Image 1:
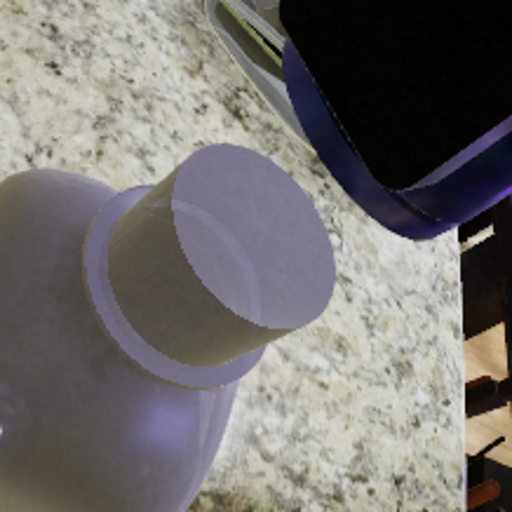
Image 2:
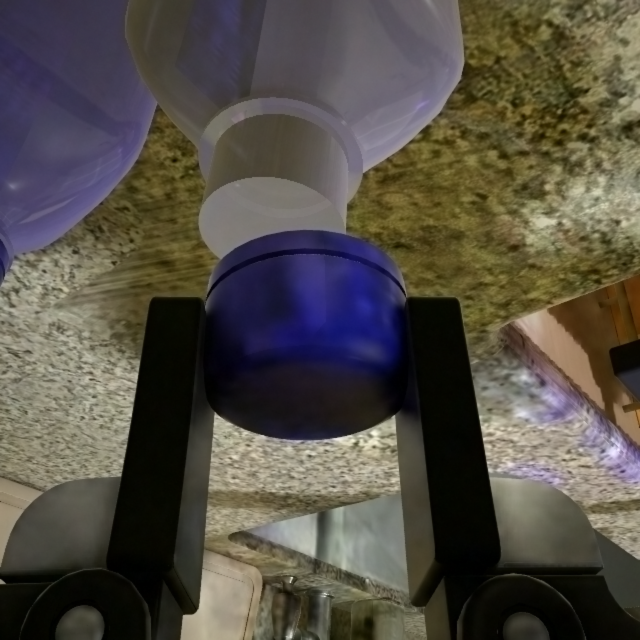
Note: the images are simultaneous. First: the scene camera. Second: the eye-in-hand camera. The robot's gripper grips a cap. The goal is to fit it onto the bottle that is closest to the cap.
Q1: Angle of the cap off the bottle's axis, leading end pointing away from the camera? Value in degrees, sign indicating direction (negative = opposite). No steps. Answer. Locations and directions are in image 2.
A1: -1

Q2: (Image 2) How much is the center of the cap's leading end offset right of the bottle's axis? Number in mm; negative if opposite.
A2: +7

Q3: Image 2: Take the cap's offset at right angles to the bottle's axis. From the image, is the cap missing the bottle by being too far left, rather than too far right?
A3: No

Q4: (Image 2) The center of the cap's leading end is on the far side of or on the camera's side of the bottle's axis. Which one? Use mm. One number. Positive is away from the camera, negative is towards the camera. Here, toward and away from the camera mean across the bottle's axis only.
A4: -5

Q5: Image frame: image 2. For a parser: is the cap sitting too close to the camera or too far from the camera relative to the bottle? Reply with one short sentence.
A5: It is too close to the camera.

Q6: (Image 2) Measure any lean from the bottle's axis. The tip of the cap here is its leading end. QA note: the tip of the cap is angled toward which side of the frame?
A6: Left
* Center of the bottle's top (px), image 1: (260, 231)
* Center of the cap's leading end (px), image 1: (371, 128)
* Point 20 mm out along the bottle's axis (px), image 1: (377, 149)
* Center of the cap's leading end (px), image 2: (306, 295)
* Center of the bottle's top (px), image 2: (271, 232)
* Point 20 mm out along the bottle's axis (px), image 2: (258, 324)
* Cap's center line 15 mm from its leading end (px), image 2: (307, 379)
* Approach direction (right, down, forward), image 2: [0.06, -0.81, 0.58]
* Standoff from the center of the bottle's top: 17 mm
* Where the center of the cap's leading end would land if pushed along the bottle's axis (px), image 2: (313, 218)
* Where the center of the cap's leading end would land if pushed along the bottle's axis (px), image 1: (282, 195)
